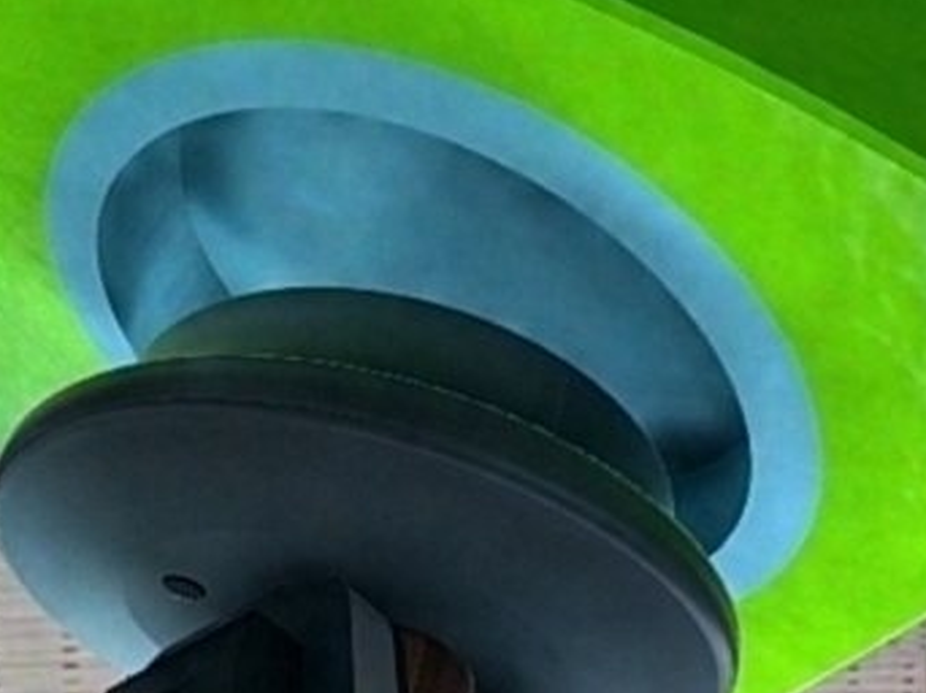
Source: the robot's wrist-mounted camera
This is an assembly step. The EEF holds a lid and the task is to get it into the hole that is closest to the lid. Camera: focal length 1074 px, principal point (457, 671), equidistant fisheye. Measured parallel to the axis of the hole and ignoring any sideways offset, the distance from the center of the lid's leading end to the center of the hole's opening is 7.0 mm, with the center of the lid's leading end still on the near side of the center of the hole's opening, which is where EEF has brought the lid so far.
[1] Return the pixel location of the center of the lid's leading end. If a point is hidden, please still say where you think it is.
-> (392, 482)
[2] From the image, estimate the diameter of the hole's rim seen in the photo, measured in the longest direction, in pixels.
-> 711
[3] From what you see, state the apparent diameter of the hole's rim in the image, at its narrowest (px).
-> 393
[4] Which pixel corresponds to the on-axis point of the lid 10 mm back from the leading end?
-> (363, 580)
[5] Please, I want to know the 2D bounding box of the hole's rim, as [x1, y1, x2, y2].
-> [97, 109, 749, 593]
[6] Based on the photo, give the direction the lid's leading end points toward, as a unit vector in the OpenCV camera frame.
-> [0.21, -0.89, 0.40]
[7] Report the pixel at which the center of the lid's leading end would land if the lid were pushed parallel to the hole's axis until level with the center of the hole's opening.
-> (424, 421)
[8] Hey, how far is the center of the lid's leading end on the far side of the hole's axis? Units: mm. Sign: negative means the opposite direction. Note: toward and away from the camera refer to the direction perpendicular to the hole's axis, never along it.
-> 2.0
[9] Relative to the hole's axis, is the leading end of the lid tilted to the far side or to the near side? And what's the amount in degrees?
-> 6 degrees to the far side
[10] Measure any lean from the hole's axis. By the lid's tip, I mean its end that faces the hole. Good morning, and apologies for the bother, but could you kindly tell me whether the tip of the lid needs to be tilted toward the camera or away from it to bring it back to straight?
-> Toward
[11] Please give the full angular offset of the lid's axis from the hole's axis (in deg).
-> 11
